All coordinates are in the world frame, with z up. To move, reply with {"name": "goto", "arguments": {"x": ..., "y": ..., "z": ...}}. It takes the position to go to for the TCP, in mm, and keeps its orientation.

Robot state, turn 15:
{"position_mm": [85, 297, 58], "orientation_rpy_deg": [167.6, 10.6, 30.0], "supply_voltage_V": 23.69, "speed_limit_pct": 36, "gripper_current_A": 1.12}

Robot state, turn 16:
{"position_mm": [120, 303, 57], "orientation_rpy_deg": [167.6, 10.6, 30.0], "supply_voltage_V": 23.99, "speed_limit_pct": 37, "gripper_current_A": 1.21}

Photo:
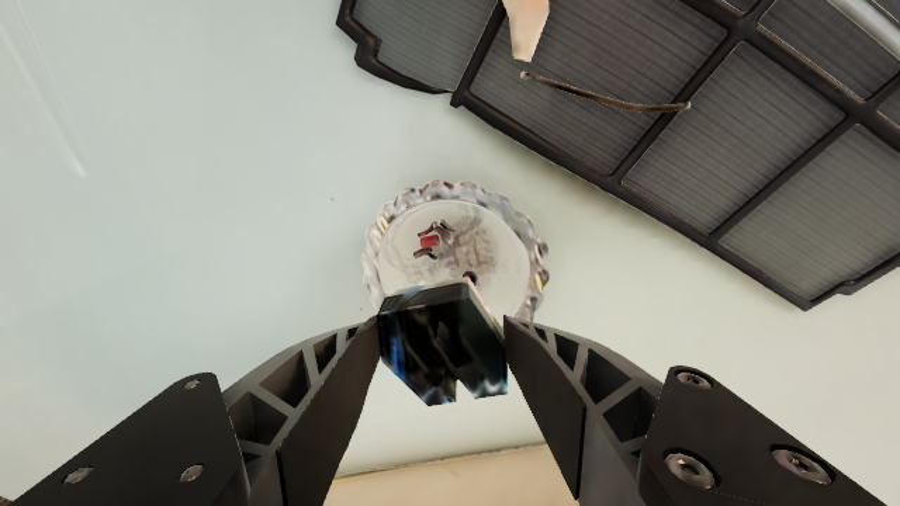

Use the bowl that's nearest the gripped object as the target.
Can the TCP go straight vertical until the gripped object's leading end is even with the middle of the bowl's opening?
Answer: {"name": "goto", "arguments": {"x": 120, "y": 303, "z": 37}}
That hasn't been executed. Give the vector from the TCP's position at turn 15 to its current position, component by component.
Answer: [35, 6, -1]
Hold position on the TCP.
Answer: {"name": "goto", "arguments": {"x": 120, "y": 303, "z": 57}}
